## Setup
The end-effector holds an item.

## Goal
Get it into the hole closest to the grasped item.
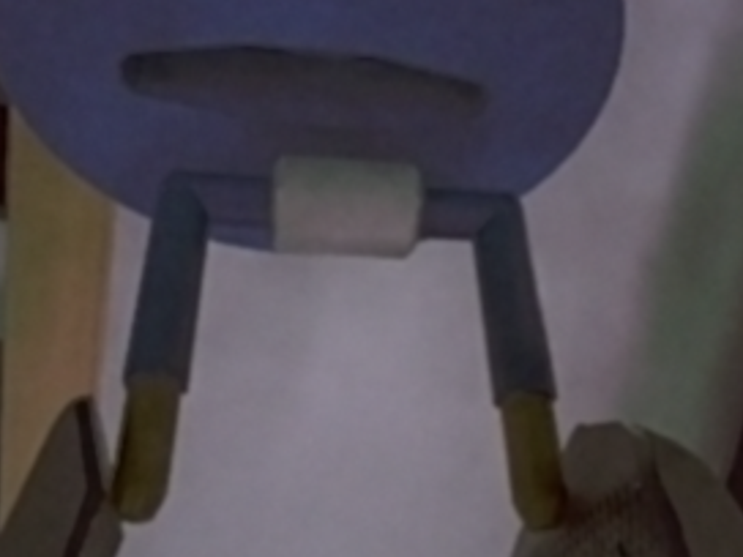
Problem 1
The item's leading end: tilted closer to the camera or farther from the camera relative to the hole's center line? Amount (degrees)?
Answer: 0°
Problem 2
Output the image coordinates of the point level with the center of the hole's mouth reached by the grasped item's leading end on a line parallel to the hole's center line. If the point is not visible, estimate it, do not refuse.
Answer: (344, 131)
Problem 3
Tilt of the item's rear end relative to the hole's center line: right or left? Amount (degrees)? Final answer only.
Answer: 1° right
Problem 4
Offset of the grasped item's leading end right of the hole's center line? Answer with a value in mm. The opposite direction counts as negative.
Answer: 8
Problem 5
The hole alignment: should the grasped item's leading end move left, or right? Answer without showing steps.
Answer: Left
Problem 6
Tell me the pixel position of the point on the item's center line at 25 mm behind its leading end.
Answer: (344, 277)
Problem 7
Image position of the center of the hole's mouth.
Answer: (307, 88)
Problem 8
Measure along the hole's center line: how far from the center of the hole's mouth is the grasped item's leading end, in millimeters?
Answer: 10 mm
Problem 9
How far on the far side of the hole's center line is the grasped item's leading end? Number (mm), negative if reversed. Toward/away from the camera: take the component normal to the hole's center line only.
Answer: 12
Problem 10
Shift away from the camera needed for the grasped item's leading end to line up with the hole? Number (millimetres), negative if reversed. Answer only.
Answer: -12
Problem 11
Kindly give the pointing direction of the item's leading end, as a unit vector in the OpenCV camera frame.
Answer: [-0.01, -0.79, 0.61]
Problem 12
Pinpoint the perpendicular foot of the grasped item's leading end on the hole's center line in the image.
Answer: (304, 128)
